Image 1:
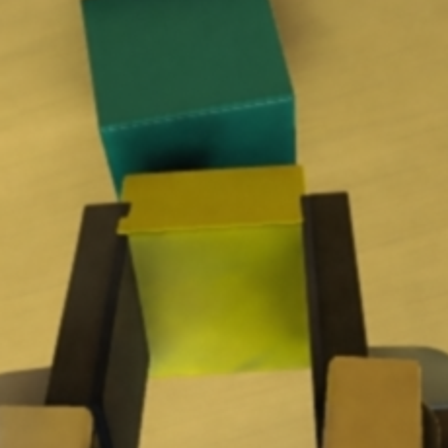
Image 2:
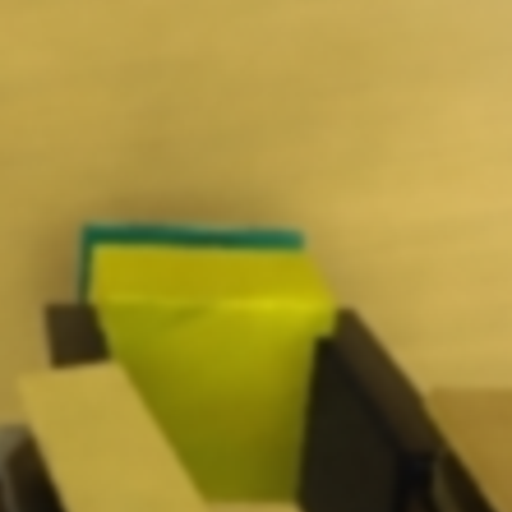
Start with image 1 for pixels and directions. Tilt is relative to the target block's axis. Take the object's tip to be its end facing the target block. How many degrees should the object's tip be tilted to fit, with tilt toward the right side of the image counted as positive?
-7°
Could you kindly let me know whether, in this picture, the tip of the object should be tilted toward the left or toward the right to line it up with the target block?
The tip should be tilted toward the left.
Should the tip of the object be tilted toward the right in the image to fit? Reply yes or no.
no
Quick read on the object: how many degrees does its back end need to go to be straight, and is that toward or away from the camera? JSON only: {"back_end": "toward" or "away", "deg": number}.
{"back_end": "away", "deg": 23}
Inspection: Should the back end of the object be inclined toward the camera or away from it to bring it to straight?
The back end should be inclined 23° away from the camera.
